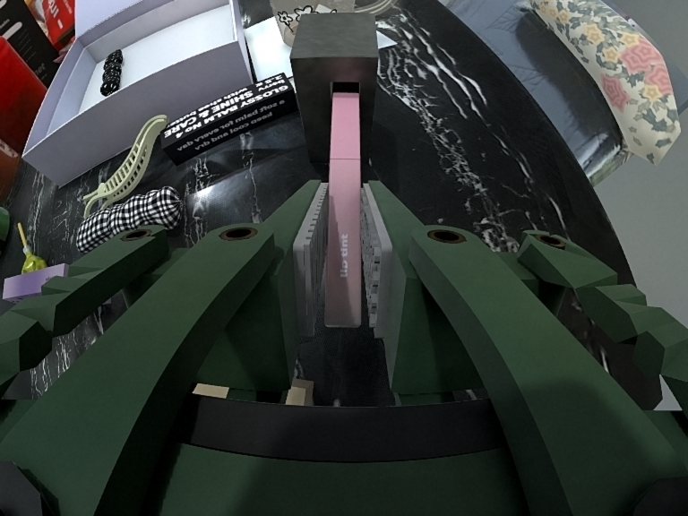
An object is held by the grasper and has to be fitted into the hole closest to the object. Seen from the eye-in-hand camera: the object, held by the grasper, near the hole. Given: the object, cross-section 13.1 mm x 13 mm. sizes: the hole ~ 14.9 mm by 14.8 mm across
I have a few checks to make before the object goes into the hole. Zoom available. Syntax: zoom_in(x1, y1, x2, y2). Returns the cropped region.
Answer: zoom_in(280, 80, 400, 200)
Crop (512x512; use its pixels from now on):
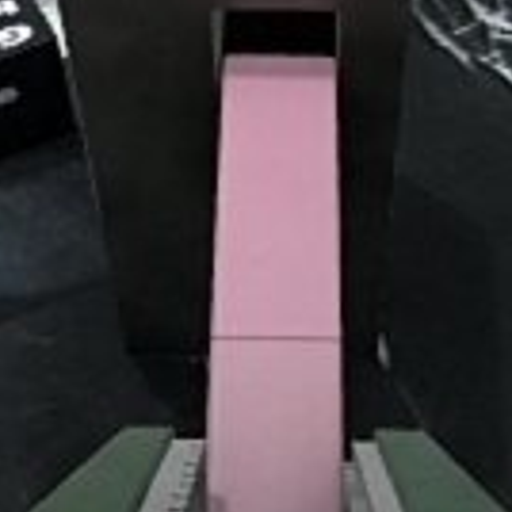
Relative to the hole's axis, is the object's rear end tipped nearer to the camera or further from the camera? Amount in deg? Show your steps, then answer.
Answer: Leading end at [279, 90]
50 mm back along its center line: [274, 432]
If it were straight, that would be at [268, 429]
The difference has a component of 3.5 px further from the camera
At about 5.08 px/mm, that's 3.5 / 5.08 = 0.7 mm
Its rear end leans asin(0.7 / 50) = 1° that way, so its leading end points nearer to the camera
Answer: 1 degree further
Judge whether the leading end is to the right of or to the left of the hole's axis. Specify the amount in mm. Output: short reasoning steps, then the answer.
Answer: Leading end at [279, 90], hole at [276, 54]
Gap along the axis ≈ 1.6 mm
Pushed straight in, it lands at [279, 82]
Its miss has a component of 3.9 px to the right
Scale that way ≈ 8.27 px/mm
Offset = 3.9 / 8.27 = 0.5 mm
Answer: 0.5 mm right
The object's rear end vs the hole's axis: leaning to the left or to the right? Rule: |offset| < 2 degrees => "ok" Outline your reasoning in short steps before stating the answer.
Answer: Leading end at [279, 90]
50 mm back along its center line: [274, 432]
If it were straight, that would be at [268, 429]
The difference has a component of 6.3 px to the right
At about 9.81 px/mm, that's 6.3 / 9.81 = 0.6 mm
Its rear end leans asin(0.6 / 50) = 1° that way, so its leading end points to the left
Answer: ok
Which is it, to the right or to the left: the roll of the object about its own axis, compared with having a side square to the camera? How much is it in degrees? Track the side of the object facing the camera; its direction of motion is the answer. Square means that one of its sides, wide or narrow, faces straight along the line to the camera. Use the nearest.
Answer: 0 degrees
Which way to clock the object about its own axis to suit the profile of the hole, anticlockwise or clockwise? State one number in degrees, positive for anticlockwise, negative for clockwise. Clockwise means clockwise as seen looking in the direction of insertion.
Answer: 1
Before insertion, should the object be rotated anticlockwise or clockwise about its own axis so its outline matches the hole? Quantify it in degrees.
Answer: 1 degree anticlockwise
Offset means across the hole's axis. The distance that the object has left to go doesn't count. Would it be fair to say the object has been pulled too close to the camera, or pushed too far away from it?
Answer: pushed
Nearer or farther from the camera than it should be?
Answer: farther
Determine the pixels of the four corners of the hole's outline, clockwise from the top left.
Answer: [210, 9], [340, 10], [337, 98], [217, 97]
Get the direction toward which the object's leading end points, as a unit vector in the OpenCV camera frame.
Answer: [0.01, -0.96, 0.28]
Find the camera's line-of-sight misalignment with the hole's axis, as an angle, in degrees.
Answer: 42
